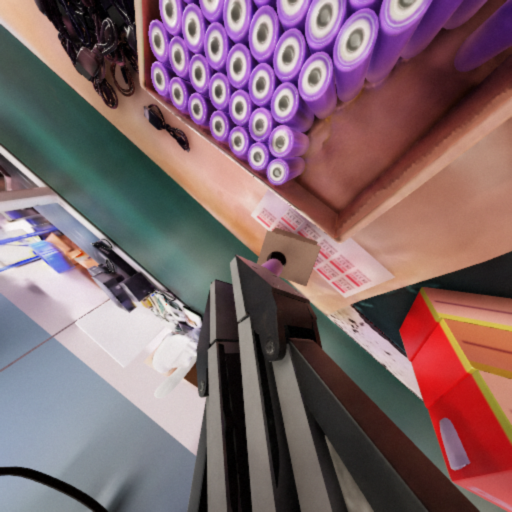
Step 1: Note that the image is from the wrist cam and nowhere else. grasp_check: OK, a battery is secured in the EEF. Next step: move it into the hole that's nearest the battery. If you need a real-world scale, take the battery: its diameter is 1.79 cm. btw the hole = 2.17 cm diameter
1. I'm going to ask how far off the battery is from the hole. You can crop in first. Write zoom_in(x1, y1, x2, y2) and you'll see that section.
zoom_in(230, 210, 330, 310)
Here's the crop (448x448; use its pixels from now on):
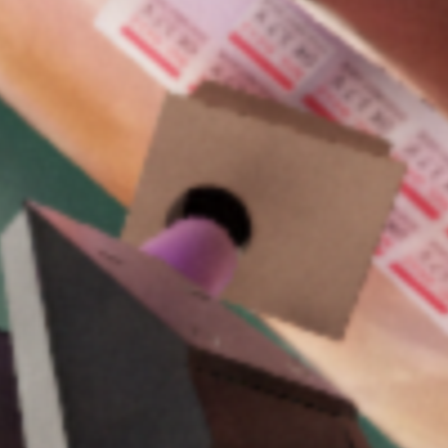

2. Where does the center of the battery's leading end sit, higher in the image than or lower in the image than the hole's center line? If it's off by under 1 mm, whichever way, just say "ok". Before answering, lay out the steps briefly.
Leading end at (199, 255), hole at (207, 228)
Gap along the axis ≈ 15.1 mm
Pushed straight in, it lands at (207, 244)
Its miss has a component of 16.1 px toward the bottom of the picture
Scale that way ≈ 3.95 px/mm
Offset = 16.1 / 3.95 = 4.1 mm
=> lower

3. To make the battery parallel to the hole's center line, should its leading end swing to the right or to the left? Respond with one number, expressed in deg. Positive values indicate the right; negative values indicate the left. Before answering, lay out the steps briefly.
Leading end at (199, 255)
10 mm back along its center line: (186, 266)
If it were straight, that would be at (192, 263)
The difference has a component of 6.9 px to the left
At about 4.64 px/mm, that's 6.9 / 4.64 = 1.5 mm
Its back end leans asin(1.5 / 10) = 9° that way, so its leading end points to the right
=> -9

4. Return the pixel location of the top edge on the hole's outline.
(207, 184)

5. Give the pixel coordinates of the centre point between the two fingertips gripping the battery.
(43, 309)

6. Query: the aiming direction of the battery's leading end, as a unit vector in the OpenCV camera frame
[0.39, -0.19, 0.90]
